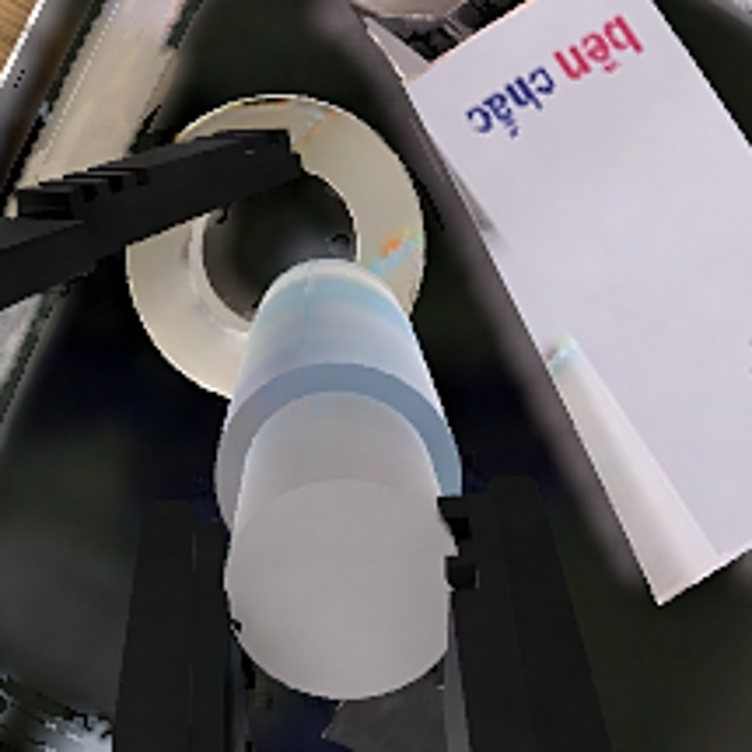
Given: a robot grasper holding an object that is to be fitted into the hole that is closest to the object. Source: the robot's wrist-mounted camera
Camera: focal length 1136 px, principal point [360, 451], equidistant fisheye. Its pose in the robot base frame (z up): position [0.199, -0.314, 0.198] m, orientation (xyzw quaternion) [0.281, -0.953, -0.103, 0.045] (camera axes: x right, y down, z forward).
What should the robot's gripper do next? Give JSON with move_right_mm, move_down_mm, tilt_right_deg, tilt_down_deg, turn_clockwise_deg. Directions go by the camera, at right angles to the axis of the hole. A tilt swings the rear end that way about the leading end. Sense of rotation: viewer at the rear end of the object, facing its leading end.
{"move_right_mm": -8.8, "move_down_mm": -10.7, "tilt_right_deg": 0, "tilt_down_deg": -5, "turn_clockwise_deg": 0}

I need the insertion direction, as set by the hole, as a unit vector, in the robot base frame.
[0.00, 0.00, -1.00]

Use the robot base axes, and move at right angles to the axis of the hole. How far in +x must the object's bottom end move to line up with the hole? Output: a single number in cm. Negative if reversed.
1.32

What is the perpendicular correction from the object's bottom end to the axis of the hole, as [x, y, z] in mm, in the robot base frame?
[13.2, -4.2, 0.0]

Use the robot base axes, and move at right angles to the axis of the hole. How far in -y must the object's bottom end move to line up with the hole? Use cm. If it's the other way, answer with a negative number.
0.42

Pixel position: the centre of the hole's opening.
[273, 250]

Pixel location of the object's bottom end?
[330, 333]

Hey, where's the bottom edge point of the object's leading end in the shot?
[330, 406]

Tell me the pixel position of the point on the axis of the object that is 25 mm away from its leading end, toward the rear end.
[332, 376]

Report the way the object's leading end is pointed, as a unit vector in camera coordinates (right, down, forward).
[-0.03, -0.31, 0.95]

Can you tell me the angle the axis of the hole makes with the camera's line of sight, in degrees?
4

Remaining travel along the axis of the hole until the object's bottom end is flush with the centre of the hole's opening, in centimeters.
Hard to tell when looking along the axis: about 0.80 to 2.70 cm. A look from the side would help.

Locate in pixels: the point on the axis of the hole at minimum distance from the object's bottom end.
[266, 257]

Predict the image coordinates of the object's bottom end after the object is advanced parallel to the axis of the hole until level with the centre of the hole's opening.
[330, 318]

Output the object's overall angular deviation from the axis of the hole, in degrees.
5
